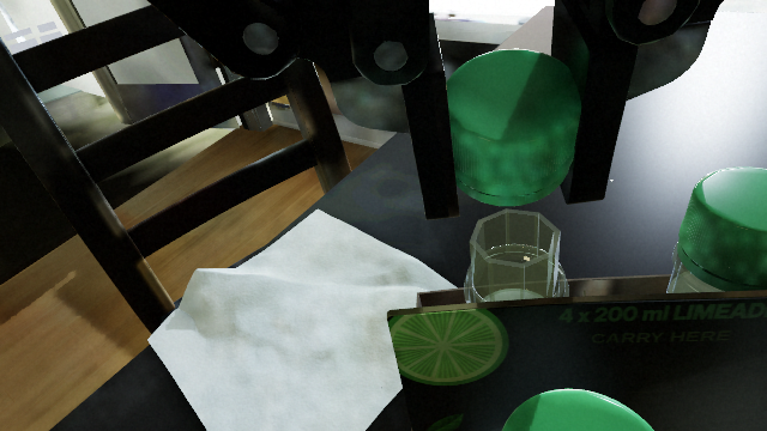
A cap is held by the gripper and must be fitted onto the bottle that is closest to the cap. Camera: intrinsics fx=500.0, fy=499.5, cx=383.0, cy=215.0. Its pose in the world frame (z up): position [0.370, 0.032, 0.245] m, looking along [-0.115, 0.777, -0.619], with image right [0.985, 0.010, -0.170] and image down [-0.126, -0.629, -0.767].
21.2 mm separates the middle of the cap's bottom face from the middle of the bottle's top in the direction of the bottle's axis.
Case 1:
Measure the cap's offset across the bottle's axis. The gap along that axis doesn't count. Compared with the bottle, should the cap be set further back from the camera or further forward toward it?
Further forward
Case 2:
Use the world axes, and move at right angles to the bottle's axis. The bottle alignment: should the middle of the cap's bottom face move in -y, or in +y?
-y
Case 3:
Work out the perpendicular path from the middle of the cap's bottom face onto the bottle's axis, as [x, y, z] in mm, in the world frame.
[1.0, -1.5, 0.0]
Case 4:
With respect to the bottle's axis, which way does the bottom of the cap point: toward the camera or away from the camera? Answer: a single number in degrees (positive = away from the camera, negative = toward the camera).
17
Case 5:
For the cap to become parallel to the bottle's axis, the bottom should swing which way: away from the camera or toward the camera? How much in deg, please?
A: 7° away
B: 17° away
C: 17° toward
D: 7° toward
C
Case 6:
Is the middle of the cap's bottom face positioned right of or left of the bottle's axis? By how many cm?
left, 0.13 cm
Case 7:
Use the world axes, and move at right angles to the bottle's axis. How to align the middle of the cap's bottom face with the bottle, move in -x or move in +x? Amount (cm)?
+x, 0.10 cm
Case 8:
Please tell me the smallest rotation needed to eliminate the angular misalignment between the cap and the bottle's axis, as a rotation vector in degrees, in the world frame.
[-18, 1, 0]
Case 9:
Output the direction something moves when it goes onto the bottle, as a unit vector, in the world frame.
[0.00, 0.00, -1.00]
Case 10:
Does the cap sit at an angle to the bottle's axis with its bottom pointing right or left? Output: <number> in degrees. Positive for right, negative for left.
-2
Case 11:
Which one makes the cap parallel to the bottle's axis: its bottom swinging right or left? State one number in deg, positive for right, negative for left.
2
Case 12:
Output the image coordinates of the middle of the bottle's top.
(514, 236)
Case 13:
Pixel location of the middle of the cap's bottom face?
(507, 157)
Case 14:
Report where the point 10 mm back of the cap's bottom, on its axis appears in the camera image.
(508, 124)
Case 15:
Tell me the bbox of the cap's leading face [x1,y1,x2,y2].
[447, 113, 570, 206]
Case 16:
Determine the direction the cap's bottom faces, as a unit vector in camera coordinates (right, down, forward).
[0.18, 0.54, 0.82]
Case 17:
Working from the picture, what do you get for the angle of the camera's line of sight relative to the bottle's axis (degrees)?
48°
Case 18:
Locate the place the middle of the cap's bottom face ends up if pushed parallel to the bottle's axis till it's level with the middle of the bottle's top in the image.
(508, 232)
